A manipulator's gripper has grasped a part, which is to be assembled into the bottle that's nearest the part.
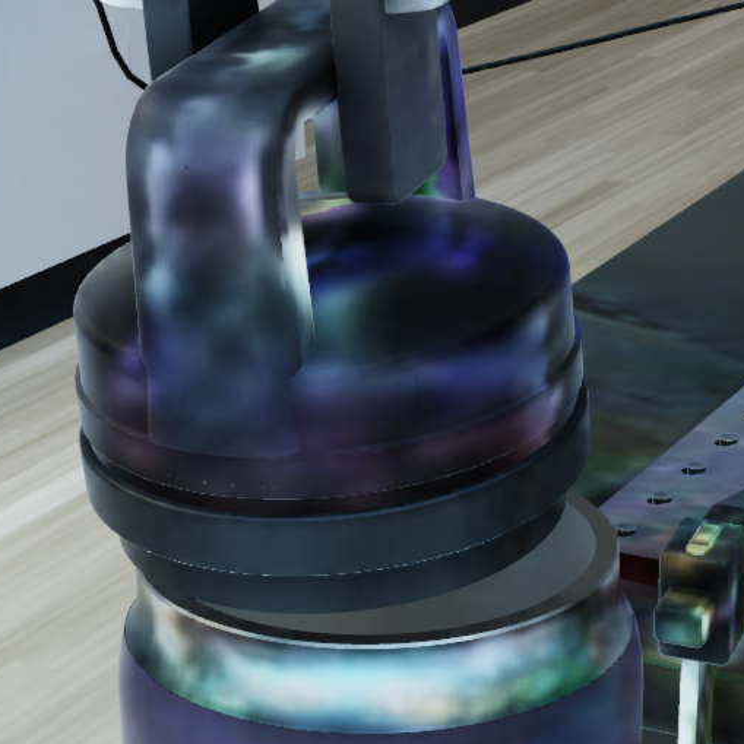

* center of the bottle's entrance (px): (375, 541)
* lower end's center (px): (340, 502)
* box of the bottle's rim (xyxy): [158, 463, 594, 634]
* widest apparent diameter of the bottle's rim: 436 px
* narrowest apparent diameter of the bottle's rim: 171 px
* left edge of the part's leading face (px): (118, 519)
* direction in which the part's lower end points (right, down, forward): [0.11, 0.88, 0.47]
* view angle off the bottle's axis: 67°
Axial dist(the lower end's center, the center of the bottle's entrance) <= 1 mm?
no
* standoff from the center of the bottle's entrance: 11.4 mm
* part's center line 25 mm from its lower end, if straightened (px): (336, 348)
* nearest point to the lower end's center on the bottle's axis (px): (374, 475)
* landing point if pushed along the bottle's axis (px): (342, 569)
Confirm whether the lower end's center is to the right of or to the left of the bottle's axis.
left
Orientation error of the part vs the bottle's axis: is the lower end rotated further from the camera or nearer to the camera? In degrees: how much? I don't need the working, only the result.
5° further
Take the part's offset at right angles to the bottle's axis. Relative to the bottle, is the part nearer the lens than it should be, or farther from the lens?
Nearer
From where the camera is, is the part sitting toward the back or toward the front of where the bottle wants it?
front
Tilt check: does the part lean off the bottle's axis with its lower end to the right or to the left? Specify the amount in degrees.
3° right
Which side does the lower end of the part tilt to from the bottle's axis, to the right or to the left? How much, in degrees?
3° right
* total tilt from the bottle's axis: 6°
